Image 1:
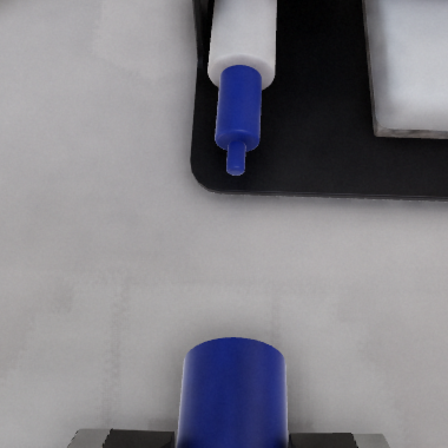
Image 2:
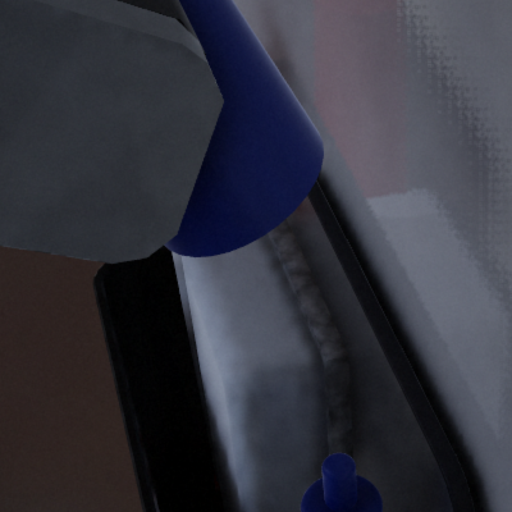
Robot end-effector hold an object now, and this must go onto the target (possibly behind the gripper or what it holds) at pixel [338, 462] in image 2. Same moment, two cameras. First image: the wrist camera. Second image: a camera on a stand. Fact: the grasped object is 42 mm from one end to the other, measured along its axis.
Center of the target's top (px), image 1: (235, 172)
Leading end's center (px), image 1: (234, 365)
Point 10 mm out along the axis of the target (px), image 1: (233, 212)
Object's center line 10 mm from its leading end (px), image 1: (233, 420)
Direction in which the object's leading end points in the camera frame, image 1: [0.01, -0.64, 0.77]
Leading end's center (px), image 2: (237, 183)
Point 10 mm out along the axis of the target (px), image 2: (335, 408)
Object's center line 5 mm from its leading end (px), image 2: (211, 146)
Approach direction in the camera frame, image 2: [-0.02, 0.71, 0.70]
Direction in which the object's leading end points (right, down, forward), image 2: [0.37, 0.56, 0.74]
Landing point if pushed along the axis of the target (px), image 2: (272, 469)
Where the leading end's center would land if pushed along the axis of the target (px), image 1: (242, 157)
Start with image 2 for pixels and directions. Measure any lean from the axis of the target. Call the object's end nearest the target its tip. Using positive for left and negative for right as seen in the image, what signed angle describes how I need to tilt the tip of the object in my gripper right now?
24°
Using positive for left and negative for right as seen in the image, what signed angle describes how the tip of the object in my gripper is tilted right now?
-24°
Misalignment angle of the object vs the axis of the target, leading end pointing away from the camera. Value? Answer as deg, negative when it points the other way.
5
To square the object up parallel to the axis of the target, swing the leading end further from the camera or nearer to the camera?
Nearer
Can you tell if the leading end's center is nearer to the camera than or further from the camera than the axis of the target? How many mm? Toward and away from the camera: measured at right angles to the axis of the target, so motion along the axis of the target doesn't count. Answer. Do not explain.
Nearer, 0.1 mm
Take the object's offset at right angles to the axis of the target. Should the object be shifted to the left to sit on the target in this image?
No
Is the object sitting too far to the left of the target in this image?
Yes
